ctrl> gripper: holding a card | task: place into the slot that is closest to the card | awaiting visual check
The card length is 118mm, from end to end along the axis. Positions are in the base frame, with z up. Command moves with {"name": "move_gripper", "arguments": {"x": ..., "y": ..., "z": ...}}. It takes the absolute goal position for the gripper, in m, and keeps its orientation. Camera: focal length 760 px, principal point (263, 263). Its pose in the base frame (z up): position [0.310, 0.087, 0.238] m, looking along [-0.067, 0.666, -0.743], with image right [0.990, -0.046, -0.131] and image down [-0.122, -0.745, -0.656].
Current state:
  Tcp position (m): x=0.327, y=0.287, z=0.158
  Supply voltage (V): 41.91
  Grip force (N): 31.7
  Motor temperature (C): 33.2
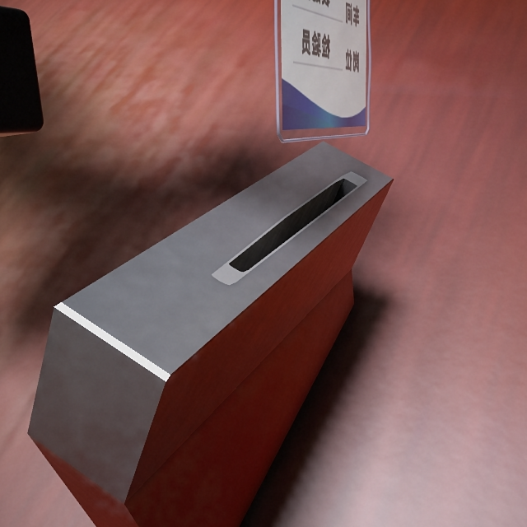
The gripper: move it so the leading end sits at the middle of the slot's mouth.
{"name": "move_gripper", "arguments": {"x": 0.316, "y": 0.281, "z": 0.135}}
